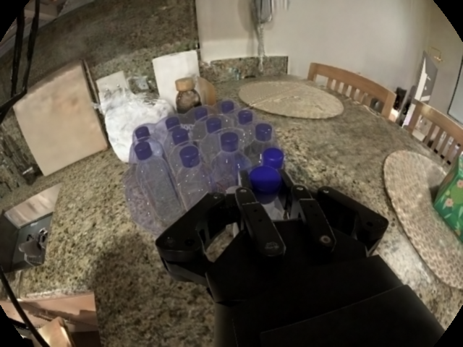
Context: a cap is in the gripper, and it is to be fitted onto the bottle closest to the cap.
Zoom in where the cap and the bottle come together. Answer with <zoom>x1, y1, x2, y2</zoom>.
<zoom>200, 140, 300, 240</zoom>
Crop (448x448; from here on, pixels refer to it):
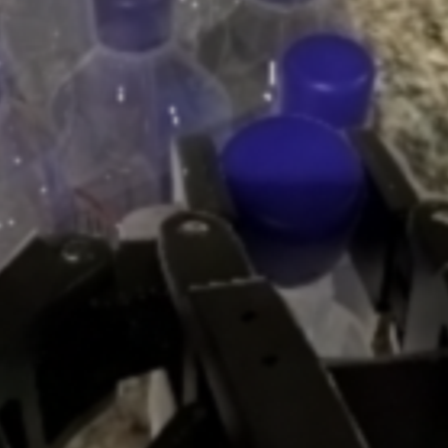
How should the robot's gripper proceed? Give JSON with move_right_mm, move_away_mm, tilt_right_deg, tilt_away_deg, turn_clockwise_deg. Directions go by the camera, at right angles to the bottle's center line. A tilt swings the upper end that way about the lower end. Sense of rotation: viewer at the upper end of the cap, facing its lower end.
{"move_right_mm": 2.4, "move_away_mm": 3.5, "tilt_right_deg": -5, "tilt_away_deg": 9, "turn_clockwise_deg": 0}
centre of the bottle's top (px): x=283, y=277
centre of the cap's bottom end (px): x=278, y=226
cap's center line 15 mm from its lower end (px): x=290, y=184
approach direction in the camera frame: [0.05, 0.73, 0.68]
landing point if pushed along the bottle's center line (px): x=271, y=288
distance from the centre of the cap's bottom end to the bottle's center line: 4 mm
